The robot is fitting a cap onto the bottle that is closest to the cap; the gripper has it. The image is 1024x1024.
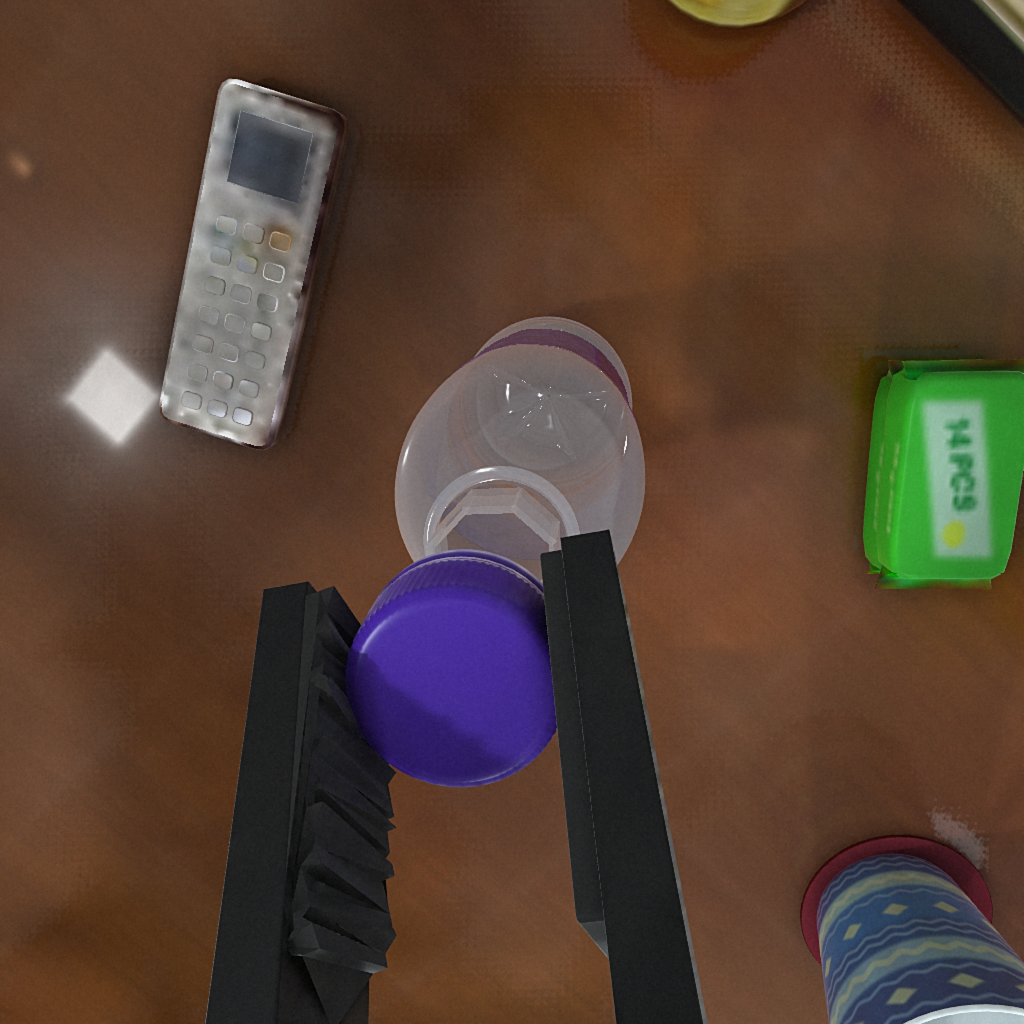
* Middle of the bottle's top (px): (492, 569)
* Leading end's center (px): (468, 642)
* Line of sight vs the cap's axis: 25°
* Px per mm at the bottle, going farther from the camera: 5.3
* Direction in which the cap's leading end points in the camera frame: [0.07, -0.28, 0.96]
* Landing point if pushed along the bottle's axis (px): (488, 580)
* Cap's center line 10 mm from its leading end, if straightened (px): (458, 671)

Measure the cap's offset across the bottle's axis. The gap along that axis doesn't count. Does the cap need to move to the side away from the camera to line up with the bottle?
No

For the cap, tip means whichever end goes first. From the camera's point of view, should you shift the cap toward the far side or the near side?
The near side
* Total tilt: 1°
